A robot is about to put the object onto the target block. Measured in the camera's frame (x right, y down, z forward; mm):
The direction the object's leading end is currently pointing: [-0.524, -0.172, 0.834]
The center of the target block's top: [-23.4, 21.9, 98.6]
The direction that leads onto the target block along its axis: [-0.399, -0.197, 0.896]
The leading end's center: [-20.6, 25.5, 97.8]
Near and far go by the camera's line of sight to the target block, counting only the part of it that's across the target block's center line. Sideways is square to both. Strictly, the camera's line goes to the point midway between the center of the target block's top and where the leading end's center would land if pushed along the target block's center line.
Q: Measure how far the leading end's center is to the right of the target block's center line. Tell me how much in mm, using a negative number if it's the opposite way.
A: +0.8
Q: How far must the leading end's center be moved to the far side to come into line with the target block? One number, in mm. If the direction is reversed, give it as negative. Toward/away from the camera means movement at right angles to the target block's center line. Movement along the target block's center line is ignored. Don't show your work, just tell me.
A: -3.8
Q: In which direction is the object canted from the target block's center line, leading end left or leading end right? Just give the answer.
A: Left
